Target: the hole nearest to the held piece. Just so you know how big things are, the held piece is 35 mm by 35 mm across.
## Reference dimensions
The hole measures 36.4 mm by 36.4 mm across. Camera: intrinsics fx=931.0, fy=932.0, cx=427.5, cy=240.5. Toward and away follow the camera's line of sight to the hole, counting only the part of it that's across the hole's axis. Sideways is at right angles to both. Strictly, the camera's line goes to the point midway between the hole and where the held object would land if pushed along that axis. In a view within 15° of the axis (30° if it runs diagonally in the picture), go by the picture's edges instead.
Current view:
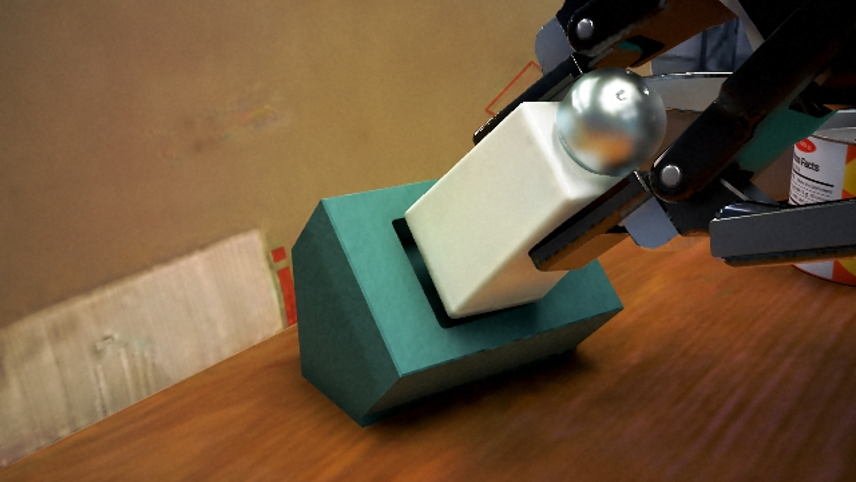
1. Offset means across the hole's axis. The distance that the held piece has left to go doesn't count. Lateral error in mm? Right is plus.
0.6 mm
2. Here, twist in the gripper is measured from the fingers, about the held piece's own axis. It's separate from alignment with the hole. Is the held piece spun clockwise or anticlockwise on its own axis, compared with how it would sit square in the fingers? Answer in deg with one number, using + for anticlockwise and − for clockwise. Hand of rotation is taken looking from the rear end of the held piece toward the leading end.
-1
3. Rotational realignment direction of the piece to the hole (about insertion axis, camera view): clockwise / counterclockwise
counterclockwise
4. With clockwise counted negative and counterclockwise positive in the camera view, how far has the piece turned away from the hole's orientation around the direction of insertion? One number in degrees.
-2°
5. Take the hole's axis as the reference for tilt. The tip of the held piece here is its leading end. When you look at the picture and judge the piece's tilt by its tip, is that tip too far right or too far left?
The tip is too far left.
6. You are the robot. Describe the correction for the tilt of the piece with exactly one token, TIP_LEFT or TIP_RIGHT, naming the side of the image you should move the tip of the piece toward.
TIP_RIGHT
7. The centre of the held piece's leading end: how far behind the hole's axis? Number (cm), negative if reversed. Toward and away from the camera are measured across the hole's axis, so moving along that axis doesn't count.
-0.01
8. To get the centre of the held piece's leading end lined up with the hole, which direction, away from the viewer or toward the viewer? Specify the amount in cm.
0.01 cm away
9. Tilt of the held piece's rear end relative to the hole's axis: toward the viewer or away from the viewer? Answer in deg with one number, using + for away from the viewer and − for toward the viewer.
4
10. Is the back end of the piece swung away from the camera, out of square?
Yes
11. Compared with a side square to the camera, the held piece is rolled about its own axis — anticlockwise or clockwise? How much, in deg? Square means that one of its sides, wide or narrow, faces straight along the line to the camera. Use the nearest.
27° clockwise
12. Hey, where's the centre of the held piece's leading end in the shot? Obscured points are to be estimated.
(471, 258)
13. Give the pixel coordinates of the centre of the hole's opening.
(466, 261)
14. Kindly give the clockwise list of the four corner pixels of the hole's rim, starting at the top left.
(390, 220), (487, 200), (540, 302), (441, 330)
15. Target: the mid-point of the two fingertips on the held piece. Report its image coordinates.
(523, 205)
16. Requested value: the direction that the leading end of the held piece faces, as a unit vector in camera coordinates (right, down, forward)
[-0.47, 0.51, 0.72]
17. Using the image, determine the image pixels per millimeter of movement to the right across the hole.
3.4
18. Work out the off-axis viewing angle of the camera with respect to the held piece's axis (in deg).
45
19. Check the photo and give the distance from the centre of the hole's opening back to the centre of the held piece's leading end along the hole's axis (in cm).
0.27
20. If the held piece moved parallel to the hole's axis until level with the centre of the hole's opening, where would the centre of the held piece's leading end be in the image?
(467, 263)
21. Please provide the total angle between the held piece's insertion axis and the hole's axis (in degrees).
5
